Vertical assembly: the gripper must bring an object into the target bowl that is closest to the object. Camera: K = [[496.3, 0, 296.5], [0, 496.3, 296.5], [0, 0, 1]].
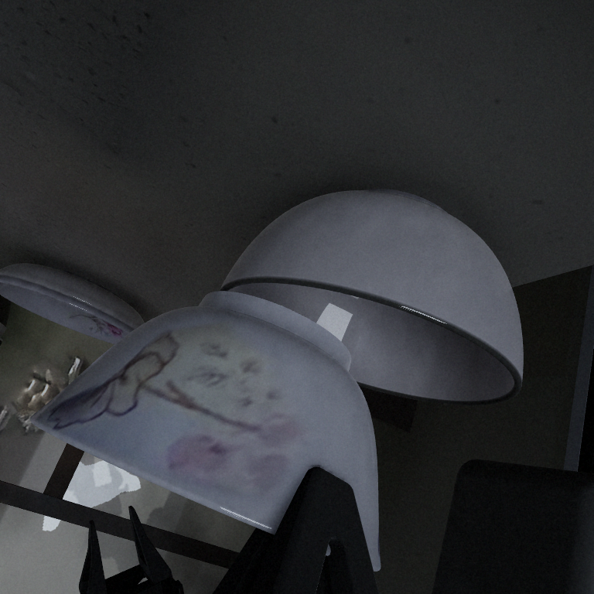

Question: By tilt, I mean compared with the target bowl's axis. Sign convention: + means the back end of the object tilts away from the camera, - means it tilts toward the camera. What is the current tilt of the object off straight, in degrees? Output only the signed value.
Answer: -2

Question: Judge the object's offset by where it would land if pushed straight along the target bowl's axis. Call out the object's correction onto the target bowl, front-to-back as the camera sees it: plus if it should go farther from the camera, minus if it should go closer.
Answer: +3 mm

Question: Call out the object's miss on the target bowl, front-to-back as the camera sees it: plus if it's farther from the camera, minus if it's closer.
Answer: -3 mm

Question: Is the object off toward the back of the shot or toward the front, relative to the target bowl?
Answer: Toward the front

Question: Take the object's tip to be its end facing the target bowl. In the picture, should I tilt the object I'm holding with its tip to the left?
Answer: Yes

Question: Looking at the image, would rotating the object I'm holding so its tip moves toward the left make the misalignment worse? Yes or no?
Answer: No

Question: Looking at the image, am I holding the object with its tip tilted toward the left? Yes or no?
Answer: No

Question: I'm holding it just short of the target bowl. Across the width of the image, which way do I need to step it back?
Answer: To the right.

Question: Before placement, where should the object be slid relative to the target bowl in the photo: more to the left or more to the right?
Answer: It should be slid more to the right.

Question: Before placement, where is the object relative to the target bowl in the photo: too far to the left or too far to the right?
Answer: It's too far to the left.
